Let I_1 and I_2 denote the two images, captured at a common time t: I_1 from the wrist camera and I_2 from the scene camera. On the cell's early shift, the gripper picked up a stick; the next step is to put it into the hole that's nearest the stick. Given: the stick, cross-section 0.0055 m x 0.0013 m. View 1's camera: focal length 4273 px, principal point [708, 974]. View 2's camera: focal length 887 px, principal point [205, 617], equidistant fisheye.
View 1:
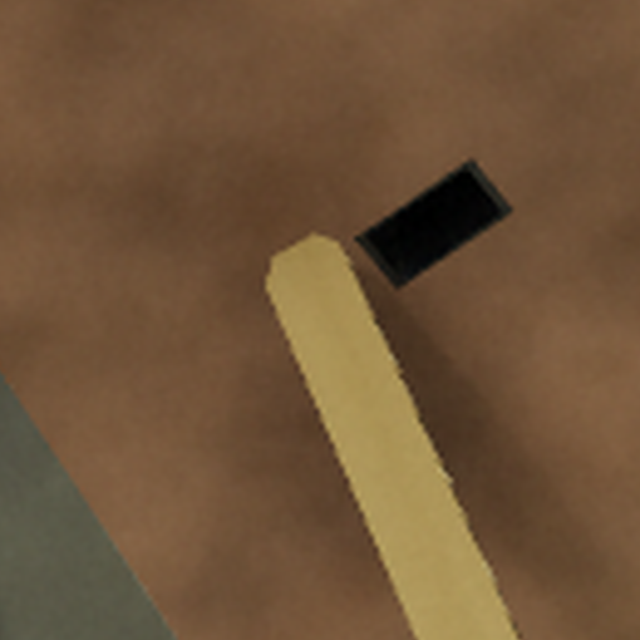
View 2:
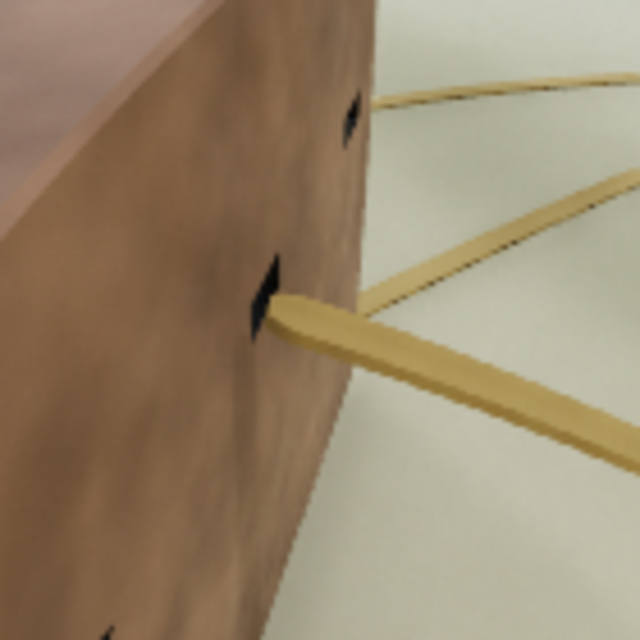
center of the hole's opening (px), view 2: [266, 294]

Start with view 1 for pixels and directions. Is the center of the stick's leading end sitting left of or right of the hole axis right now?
left

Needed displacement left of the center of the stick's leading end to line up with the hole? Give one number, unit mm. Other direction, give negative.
-8.9
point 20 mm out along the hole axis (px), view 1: [444, 366]
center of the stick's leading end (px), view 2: [267, 309]
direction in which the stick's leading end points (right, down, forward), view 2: [-0.95, -0.29, -0.07]
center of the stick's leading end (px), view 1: [298, 252]
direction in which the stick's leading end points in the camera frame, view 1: [-0.31, -0.68, 0.66]
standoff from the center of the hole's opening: 2.3 mm
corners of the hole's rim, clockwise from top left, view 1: [365, 236], [466, 167], [503, 213], [402, 281]
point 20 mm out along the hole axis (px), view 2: [488, 339]

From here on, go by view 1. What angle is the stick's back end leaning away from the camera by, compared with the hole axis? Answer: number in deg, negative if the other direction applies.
9.6
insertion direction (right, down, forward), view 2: [-0.95, -0.24, 0.21]
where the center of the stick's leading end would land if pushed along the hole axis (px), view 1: [298, 236]
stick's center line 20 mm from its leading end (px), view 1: [378, 435]
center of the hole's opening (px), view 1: [434, 224]
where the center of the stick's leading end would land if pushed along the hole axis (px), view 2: [239, 305]

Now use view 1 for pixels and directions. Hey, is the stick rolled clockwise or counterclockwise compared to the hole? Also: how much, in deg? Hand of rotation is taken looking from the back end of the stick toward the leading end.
clockwise, 8.6°

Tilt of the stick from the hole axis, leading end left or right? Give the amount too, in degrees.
left, 13.7°

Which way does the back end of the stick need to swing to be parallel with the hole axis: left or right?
left
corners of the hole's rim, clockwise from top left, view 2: [278, 252], [278, 286], [253, 339], [252, 304]

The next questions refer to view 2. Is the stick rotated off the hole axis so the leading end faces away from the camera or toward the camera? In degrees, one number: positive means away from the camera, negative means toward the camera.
-14.6

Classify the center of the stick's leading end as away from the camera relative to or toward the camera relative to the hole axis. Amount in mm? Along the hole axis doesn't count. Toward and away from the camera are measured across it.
toward, 8.9 mm

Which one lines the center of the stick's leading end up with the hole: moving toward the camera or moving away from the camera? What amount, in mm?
away, 8.9 mm
